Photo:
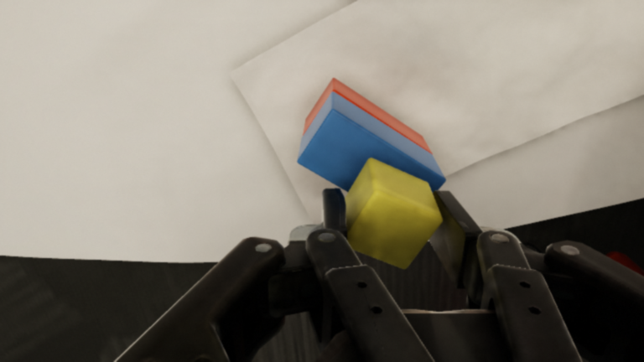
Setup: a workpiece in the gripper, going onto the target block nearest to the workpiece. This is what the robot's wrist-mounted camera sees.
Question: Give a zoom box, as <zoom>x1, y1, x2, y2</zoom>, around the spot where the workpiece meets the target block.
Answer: <zoom>240, 90, 500, 350</zoom>
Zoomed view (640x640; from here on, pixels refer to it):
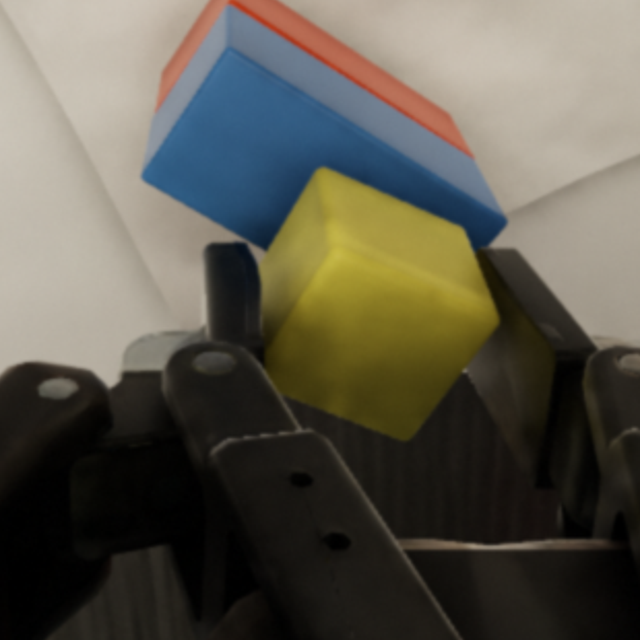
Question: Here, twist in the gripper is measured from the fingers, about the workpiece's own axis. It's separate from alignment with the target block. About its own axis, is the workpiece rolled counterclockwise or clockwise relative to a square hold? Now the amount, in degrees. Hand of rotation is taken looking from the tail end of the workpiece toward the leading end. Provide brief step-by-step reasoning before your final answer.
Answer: Across its leading end, its midline runs from [279, 225] to [424, 286]
Square in the fingers, that would run from [270, 253] to [436, 259]
So it's rolled about 24° clockwise
Answer: Clockwise, 24°
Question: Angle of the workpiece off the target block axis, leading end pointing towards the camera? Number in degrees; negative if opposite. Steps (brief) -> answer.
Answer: If it were straight, the workpiece would be seen about 29° from end-on
It's seen about 33° from end-on
Its tail end leans 33 - 29 = 4° farther from the camera, so its leading end points closer to the camera
Answer: 4
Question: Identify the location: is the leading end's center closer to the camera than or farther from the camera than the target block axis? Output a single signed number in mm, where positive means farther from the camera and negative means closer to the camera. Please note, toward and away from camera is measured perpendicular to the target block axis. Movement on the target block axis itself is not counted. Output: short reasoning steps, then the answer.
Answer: Leading end at [353, 256], target block at [326, 201]
Gap along the axis ≈ 2.4 mm
Pushed straight on, it lands at [351, 250]
Its miss has a component of 52.6 px farther from the camera
Scale that way ≈ 5.09 px/mm
Offset = 52.6 / 5.09 = 10.3 mm
Answer: 10.3
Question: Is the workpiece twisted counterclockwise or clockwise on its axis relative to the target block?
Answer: Counterclockwise
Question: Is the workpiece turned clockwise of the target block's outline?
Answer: No.
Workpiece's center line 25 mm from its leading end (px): [371, 342]
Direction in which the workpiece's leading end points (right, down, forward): [0.01, -0.50, 0.86]
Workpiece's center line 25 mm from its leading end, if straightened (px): [371, 333]
